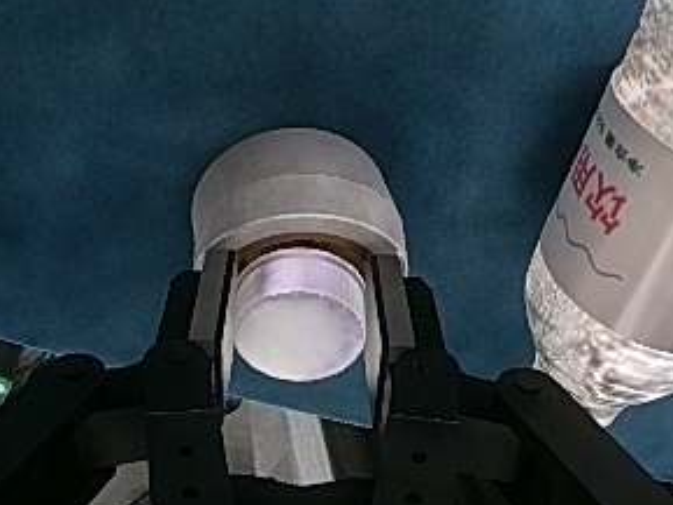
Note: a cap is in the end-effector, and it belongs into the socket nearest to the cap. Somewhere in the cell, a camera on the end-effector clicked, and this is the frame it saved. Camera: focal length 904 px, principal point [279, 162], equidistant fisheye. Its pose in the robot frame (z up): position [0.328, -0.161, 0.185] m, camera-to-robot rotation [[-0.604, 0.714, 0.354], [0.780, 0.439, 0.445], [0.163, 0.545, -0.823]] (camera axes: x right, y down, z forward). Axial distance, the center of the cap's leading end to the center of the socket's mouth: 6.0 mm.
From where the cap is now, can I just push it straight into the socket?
Not yet. Tilt the cap's back end 3° right and 15° to the far side, pivoting on its leading end. Move the cap 1.7 mm to the far side. Then push it straight in.
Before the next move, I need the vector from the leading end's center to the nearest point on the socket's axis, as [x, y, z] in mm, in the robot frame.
[1.0, 1.4, -0.4]
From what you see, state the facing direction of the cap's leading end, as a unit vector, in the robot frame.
[-0.14, 0.14, -0.98]
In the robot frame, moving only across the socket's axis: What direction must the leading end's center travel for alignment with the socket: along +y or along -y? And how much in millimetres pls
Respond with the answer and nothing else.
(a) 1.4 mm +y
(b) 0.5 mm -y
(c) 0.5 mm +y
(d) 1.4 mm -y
a
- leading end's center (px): [300, 297]
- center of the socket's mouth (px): [301, 280]
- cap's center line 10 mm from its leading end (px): [299, 327]
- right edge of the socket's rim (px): [369, 277]
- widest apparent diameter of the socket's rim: 137 px
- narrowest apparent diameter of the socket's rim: 75 px
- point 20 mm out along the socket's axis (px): [304, 353]
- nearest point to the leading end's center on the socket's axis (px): [301, 301]
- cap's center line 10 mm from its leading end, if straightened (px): [301, 334]
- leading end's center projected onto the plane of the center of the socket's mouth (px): [299, 276]
